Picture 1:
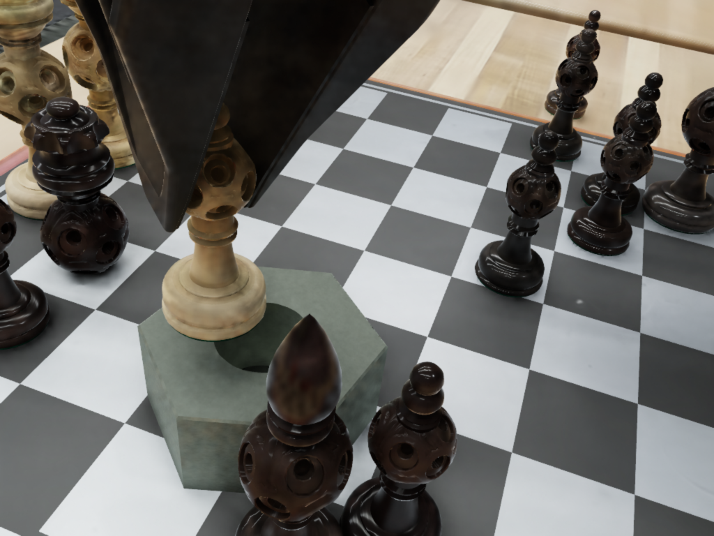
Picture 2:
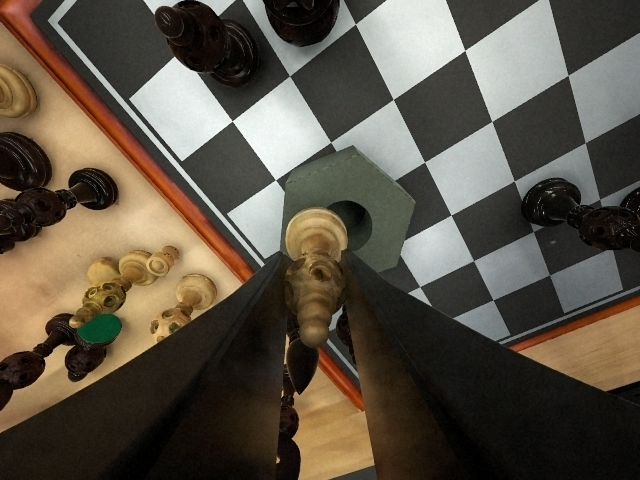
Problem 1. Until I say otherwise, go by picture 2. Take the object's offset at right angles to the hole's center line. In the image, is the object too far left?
Yes

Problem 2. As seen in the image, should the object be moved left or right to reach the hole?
Right

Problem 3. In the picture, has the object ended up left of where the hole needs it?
Yes

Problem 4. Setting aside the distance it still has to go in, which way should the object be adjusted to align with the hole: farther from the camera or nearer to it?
Farther

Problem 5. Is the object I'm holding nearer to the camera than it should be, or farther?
It's nearer than it should be.

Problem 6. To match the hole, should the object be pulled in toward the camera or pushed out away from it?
Pushed out
